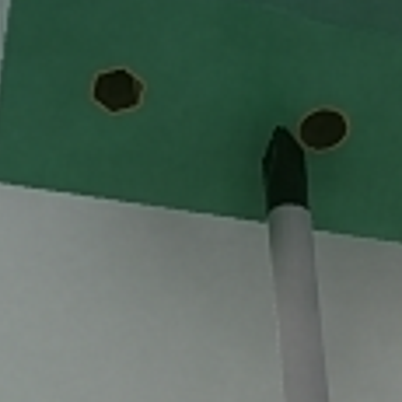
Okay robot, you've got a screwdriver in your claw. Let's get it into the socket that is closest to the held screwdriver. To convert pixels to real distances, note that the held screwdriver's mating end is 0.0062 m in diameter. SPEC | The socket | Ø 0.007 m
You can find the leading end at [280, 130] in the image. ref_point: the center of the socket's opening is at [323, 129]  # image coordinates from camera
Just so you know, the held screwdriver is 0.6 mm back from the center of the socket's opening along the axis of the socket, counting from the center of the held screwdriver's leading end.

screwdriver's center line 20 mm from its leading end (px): [292, 253]
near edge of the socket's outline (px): [318, 110]
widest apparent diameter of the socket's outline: 48 px
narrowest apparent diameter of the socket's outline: 38 px
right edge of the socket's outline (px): [346, 123]
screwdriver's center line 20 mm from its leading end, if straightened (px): [306, 238]
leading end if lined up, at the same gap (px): [323, 133]
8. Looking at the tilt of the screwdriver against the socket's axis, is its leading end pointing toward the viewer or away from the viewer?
toward
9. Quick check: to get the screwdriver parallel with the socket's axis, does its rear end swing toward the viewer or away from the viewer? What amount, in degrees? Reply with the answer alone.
7 degrees toward
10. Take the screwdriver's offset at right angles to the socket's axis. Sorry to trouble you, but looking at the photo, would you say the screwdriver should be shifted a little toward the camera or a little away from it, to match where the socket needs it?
away
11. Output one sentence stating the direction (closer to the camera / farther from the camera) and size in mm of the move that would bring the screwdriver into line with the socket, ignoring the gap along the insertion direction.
Move it 3 mm farther from the camera.
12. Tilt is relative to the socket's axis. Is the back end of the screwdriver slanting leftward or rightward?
It slants leftward.
